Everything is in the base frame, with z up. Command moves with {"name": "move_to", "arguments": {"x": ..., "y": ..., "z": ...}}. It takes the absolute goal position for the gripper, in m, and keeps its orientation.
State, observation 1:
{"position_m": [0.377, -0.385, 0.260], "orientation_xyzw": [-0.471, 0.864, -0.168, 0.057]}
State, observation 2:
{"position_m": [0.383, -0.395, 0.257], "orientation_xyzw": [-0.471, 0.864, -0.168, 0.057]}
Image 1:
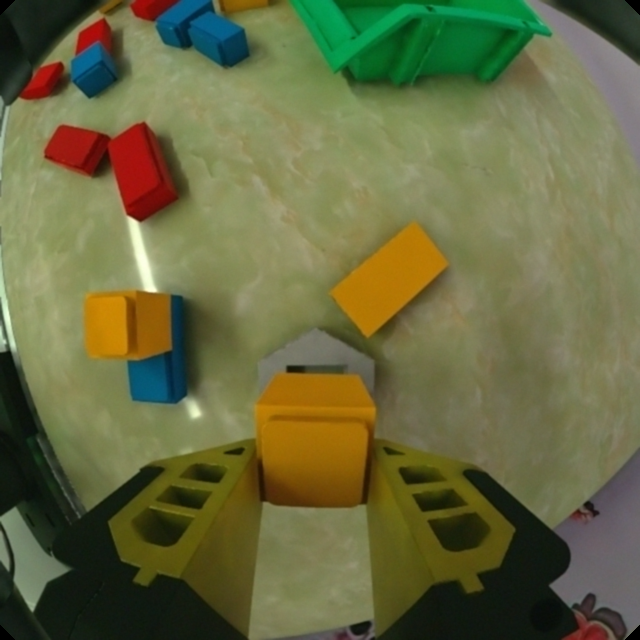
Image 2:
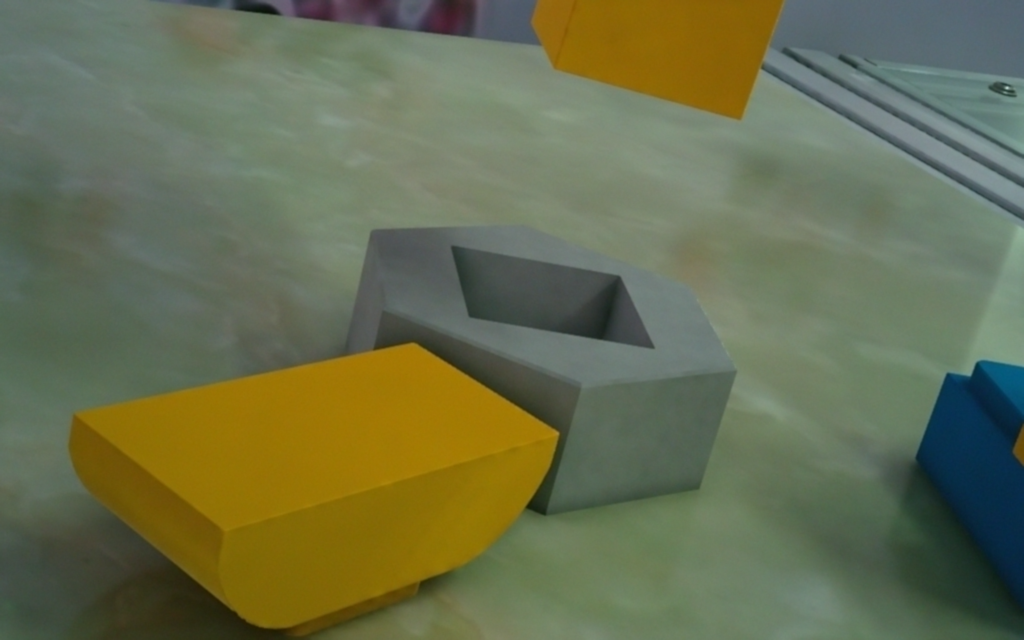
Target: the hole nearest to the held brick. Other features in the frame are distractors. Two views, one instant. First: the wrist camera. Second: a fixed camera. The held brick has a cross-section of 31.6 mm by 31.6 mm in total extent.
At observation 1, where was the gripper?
[0.377, -0.385, 0.260]
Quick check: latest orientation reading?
[-0.471, 0.864, -0.168, 0.057]
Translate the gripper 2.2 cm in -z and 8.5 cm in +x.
{"name": "move_to", "arguments": {"x": 0.468, "y": -0.395, "z": 0.235}}
